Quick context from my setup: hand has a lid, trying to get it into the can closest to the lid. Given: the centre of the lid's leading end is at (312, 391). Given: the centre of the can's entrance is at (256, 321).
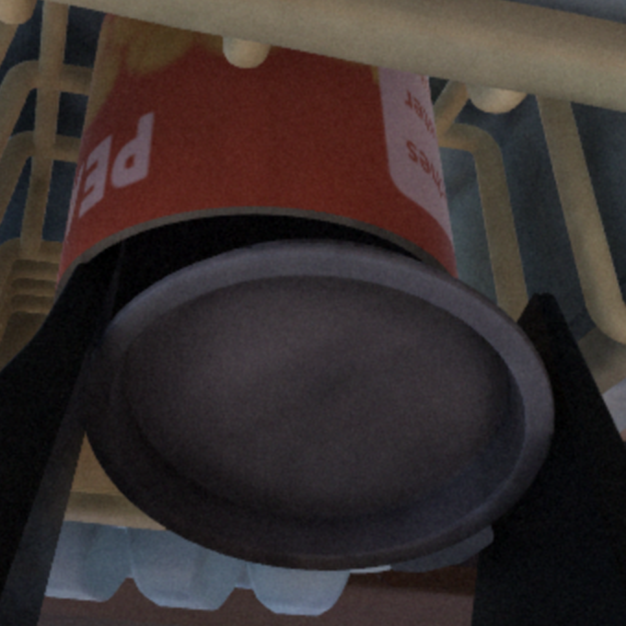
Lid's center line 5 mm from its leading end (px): (311, 417)
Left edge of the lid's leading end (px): (121, 384)
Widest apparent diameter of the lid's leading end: 393 px
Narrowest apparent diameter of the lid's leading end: 273 px
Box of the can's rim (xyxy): [64, 213, 449, 398]
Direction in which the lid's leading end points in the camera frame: [0.10, -0.60, 0.80]
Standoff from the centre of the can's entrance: 11 mm
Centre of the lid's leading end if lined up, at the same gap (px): (254, 385)
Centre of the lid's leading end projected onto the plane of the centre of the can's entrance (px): (311, 329)
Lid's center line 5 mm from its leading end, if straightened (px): (312, 423)
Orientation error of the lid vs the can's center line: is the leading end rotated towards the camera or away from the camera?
Away
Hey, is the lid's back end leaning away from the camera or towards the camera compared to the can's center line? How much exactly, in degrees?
Towards, 20°
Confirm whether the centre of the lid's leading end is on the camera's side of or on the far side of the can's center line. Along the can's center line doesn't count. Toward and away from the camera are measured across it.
Far side
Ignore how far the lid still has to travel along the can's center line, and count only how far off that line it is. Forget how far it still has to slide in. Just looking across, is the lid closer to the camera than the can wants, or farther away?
farther away
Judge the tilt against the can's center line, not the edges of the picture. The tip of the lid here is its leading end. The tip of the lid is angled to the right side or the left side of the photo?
It is angled to the right side.
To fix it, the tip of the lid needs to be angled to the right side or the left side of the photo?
It needs to be angled to the left side.
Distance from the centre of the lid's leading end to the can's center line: 9 mm
